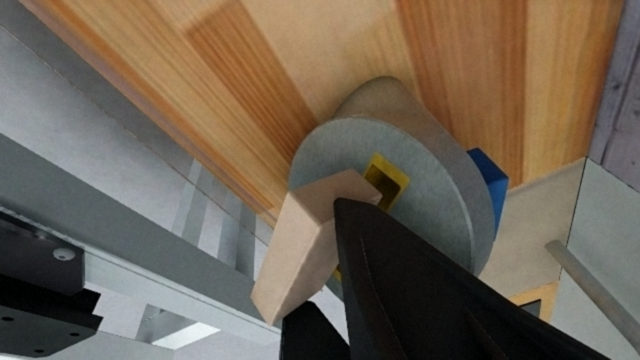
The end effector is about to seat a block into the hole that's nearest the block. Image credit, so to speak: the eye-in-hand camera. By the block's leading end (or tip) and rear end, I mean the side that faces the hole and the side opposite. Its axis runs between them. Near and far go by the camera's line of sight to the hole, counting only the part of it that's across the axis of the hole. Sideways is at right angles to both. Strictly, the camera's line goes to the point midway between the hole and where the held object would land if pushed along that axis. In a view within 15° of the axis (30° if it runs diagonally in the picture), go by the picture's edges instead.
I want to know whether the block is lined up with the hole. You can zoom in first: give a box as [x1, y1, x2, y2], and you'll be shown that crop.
[240, 70, 510, 340]
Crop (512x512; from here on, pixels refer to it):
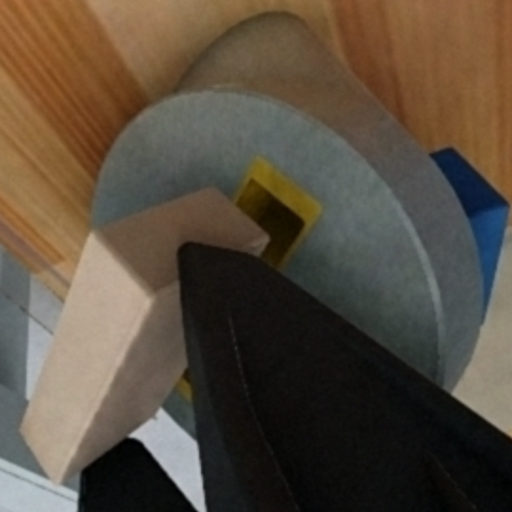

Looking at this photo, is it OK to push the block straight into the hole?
No. Shift the block 0.54 cm away from the camera. Then guide it straight in.

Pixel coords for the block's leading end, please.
(181, 316)

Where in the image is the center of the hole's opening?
(218, 296)

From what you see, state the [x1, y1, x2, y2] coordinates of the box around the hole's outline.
[157, 176, 307, 390]

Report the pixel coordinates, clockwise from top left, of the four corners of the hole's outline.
(250, 176), (307, 223), (194, 390), (157, 347)

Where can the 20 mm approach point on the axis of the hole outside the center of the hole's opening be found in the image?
(159, 331)

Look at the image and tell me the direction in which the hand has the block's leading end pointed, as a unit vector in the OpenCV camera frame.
[0.70, -0.25, 0.67]

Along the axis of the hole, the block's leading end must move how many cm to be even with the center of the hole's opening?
1.73 cm

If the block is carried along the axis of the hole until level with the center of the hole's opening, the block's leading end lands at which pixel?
(232, 286)

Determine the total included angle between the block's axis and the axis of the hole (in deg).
0°
